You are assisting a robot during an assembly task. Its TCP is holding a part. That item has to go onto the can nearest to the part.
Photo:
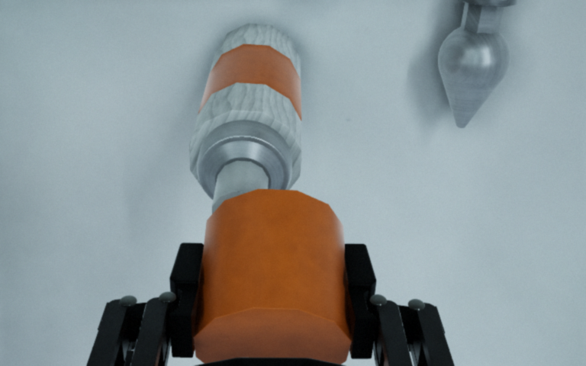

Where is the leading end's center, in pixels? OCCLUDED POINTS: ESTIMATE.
(274, 233)
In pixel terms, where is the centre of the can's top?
(239, 214)
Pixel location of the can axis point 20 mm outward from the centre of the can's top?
(234, 252)
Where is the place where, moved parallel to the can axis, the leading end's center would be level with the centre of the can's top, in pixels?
(275, 210)
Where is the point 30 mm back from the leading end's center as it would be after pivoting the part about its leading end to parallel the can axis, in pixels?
(271, 300)
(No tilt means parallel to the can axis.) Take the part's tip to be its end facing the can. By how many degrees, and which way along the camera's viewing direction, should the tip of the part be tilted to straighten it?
14° away from the camera
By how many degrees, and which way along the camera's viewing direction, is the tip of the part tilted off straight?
14° toward the camera
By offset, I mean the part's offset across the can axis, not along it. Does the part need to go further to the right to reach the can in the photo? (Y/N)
N
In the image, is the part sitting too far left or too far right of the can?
Right
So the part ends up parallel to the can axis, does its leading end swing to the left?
no
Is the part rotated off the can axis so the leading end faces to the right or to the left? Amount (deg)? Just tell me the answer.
left, 2°
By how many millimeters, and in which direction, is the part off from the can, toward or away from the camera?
3 mm toward the camera
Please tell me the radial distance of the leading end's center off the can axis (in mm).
12 mm
